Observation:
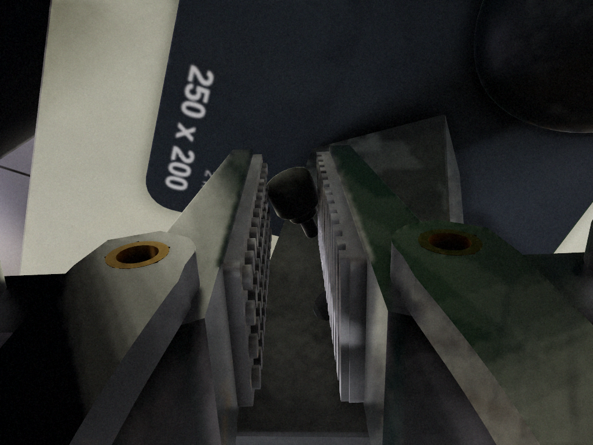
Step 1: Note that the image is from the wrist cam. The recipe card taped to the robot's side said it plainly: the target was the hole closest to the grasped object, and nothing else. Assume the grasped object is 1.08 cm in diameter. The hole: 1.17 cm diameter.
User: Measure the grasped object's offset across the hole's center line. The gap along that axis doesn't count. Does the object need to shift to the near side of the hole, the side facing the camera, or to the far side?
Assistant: near
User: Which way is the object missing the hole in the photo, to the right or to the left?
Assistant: It's missing it to the right.
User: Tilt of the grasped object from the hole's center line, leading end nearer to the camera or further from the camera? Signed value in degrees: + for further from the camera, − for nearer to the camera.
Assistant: 0
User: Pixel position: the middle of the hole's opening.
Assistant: (334, 302)
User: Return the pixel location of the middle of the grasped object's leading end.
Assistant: (313, 234)
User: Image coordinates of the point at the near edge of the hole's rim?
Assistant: (341, 317)
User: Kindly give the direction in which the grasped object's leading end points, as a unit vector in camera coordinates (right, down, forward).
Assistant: [0.39, 0.76, 0.53]
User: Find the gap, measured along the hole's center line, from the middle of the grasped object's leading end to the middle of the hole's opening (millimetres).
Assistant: 20 mm
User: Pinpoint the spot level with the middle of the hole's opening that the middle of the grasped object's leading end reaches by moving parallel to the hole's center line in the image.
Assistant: (340, 291)
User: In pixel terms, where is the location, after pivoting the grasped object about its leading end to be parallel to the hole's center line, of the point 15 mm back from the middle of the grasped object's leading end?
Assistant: (288, 183)
